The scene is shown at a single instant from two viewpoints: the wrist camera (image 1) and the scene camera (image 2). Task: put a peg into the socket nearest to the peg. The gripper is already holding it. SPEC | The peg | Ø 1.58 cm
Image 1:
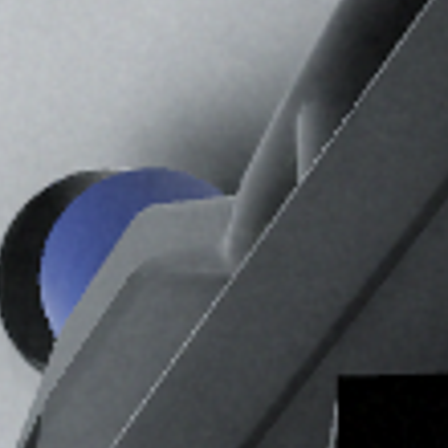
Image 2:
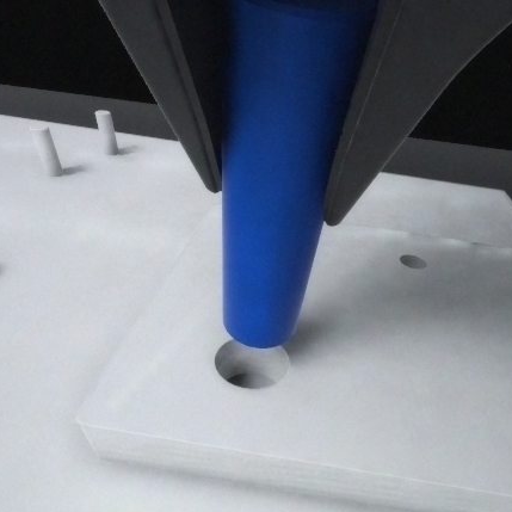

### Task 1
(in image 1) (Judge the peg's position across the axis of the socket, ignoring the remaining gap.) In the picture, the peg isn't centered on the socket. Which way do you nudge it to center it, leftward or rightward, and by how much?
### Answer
Leftward, 1.4 mm
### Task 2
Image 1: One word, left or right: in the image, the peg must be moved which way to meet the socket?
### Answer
left
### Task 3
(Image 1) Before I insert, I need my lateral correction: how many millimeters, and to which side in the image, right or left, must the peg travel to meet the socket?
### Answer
1.4 mm, left
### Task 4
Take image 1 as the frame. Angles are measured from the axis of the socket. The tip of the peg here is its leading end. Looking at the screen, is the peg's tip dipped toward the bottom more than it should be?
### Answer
No
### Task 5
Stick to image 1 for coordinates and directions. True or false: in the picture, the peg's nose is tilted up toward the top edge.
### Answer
True
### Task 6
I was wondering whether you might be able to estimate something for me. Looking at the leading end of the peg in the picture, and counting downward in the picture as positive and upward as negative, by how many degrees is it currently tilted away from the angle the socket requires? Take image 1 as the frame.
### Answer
-10°
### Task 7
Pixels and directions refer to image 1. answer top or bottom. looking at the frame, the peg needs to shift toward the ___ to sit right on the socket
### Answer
bottom
